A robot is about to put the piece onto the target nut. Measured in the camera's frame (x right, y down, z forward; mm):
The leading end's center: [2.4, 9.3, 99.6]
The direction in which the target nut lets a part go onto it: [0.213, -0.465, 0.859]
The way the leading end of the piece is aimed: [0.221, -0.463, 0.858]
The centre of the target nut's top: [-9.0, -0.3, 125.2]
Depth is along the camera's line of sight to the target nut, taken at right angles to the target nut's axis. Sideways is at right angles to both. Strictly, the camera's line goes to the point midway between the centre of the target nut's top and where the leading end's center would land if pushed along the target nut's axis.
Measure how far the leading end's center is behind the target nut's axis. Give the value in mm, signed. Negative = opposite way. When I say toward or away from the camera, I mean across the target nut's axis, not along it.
-10.0

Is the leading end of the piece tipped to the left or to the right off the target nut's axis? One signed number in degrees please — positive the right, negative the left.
0

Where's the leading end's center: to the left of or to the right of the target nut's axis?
Right
